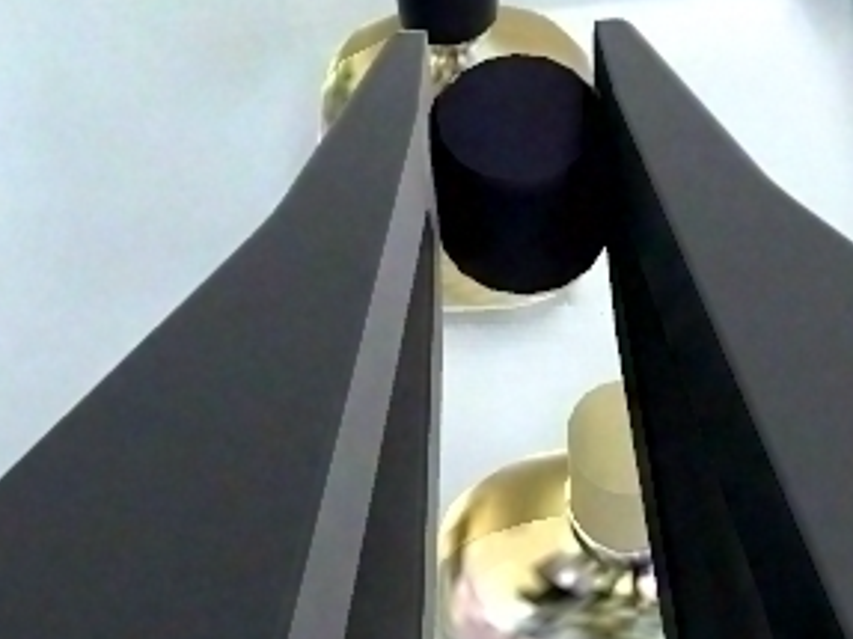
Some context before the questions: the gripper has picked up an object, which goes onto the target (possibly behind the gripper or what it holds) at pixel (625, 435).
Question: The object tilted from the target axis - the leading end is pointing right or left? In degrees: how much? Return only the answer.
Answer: 0°
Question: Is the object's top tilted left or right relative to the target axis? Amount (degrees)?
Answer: 0°
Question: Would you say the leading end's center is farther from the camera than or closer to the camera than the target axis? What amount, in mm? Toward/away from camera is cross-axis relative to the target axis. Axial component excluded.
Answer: 2.3 mm farther
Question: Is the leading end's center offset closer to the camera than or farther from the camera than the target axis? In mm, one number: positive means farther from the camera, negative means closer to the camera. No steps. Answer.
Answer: 2.3
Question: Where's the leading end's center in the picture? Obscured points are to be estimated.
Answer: [523, 221]
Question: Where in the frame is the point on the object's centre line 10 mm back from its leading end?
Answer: [519, 146]
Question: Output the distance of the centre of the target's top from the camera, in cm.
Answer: 14.7 cm
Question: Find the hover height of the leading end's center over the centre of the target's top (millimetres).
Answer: 31.6
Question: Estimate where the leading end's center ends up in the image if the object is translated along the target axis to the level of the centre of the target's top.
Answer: [536, 412]
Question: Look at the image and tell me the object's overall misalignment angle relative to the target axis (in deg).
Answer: 1
